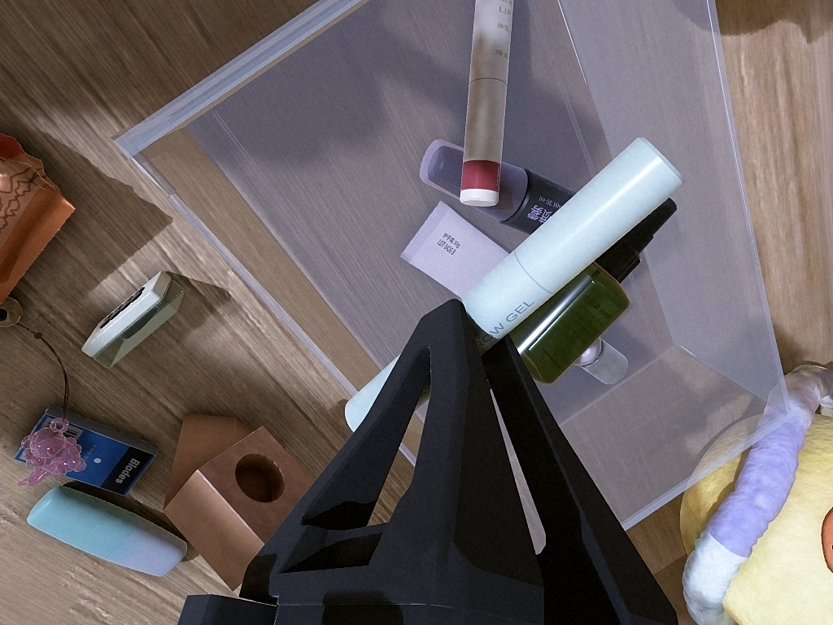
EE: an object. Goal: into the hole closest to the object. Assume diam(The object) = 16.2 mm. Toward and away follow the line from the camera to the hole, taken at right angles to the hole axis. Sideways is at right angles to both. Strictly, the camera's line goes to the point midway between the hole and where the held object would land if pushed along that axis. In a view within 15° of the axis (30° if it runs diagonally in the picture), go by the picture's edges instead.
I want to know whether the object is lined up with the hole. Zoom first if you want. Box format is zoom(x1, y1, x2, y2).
zoom(170, 345, 450, 625)
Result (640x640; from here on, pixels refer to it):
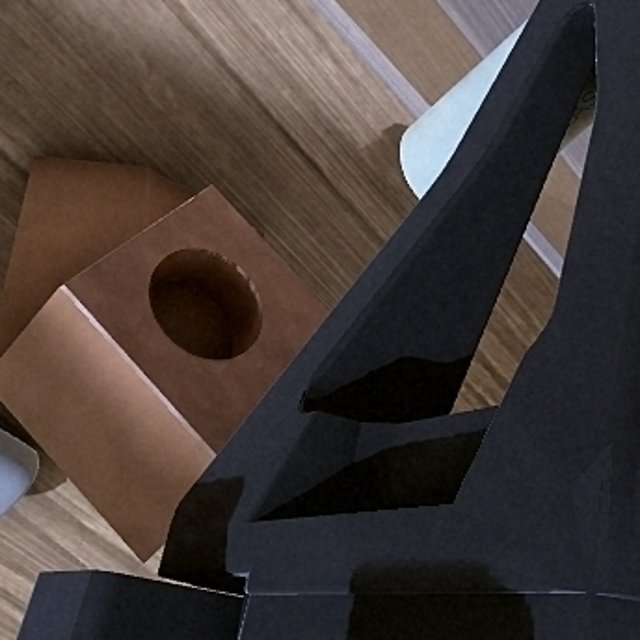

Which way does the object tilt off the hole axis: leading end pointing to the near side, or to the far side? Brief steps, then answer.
Leading end at x=445, y=172
10 mm back along its center line: x=488, y=134
If it were straight, that would be at x=488, y=129
The difference has a component of 3.5 px to the near side
At about 3.97 px/mm, that's 3.5 / 3.97 = 0.9 mm
Its tail end leans asin(0.9 / 10) = 5° that way, so its leading end points to the far side
=> far side

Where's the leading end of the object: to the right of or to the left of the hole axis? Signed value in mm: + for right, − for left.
+12.7

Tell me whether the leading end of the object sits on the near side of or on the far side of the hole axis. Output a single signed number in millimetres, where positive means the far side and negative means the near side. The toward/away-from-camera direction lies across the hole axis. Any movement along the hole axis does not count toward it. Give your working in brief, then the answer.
Leading end at x=445, y=172, hole at x=207, y=302
Gap along the axis ≈ 60.5 mm
Pushed straight in, it lands at x=224, y=395
Its miss has a component of 54.8 px to the near side
Scale that way ≈ 4.98 px/mm
Offset = 54.8 / 4.98 = 11.0 mm
=> -11.0

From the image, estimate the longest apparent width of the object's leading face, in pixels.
116 px

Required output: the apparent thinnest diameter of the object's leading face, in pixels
76 px

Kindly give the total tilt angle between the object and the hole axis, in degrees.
6°
